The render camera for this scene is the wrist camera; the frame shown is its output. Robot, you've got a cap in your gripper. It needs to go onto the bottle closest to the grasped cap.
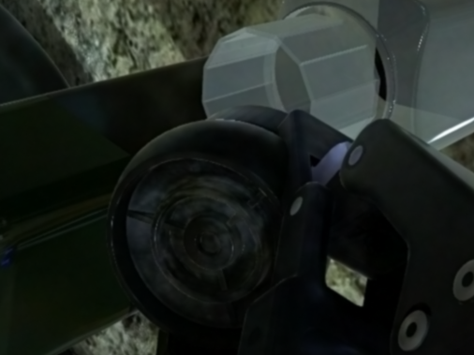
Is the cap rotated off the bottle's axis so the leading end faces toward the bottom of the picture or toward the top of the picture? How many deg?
9° up

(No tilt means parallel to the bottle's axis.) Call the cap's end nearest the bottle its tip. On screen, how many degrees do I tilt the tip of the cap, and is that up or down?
9°, down
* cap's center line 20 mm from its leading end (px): [231, 219]

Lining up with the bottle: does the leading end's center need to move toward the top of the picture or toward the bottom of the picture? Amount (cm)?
2.3 cm up

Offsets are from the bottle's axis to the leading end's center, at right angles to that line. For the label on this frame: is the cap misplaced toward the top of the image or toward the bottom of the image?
Bottom
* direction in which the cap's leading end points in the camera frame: [0.33, -0.24, 0.91]

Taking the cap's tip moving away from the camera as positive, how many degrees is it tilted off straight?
18°

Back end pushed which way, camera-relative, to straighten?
Away from the camera.
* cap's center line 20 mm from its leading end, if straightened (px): [207, 213]
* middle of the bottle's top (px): [255, 101]
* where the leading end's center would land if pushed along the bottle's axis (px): [283, 179]
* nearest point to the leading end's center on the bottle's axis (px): [230, 109]
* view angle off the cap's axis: 29°
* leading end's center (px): [259, 190]
